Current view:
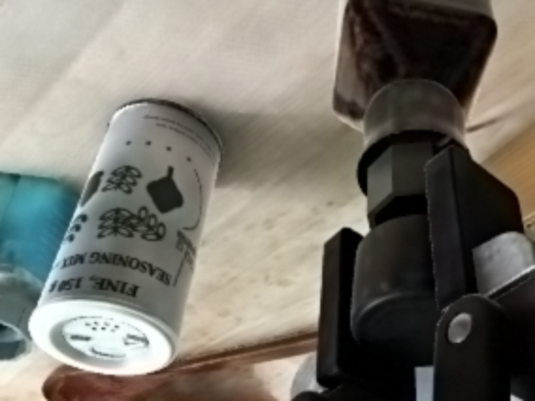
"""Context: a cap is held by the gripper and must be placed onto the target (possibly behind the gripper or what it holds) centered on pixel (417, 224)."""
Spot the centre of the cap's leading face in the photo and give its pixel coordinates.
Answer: (420,259)
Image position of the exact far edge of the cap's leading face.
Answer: (422,297)
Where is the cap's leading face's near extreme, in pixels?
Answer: (418,214)
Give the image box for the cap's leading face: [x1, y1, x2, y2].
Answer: [355, 214, 484, 297]
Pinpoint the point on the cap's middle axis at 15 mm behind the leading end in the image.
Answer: (422,318)
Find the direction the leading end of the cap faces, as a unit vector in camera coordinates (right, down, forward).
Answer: [-0.02, -0.78, 0.62]
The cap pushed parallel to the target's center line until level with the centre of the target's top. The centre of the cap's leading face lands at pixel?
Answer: (418,231)
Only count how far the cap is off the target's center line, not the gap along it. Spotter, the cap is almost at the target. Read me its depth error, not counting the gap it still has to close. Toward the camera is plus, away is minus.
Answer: -2.5 mm
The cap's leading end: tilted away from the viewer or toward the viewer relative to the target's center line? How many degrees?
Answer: 0 degrees
